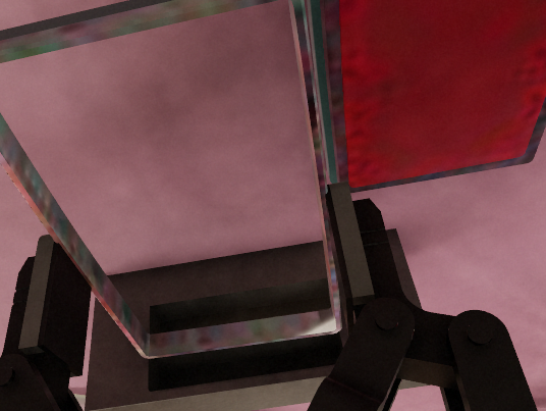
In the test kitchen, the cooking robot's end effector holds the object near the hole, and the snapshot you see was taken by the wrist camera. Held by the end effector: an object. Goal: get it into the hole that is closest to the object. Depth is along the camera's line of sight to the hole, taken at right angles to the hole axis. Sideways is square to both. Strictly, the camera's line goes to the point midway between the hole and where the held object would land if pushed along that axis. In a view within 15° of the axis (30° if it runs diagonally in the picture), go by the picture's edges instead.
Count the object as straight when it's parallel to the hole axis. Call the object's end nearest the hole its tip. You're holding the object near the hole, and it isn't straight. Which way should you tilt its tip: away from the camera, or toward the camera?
away
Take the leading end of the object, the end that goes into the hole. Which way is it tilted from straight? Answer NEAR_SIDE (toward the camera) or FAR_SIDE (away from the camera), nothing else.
NEAR_SIDE
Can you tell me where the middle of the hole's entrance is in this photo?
[244, 360]
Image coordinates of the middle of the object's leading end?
[240, 336]
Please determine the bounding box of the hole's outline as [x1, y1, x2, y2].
[147, 329, 346, 392]
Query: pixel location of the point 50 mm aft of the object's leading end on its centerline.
[213, 254]
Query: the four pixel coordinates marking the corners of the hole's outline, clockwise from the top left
[148, 357], [339, 329], [346, 362], [147, 392]
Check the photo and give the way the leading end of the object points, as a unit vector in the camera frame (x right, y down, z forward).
[0.16, 0.64, 0.75]
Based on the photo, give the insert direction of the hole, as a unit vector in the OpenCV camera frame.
[0.15, 0.57, 0.80]
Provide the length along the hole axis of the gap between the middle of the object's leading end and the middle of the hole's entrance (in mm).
22.1 mm
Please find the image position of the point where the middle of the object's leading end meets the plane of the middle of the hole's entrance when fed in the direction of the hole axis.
[248, 359]
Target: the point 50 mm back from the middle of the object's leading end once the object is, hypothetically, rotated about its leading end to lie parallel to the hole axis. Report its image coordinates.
[213, 265]
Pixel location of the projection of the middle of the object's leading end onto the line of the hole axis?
[234, 337]
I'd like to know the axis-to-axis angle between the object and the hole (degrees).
5°
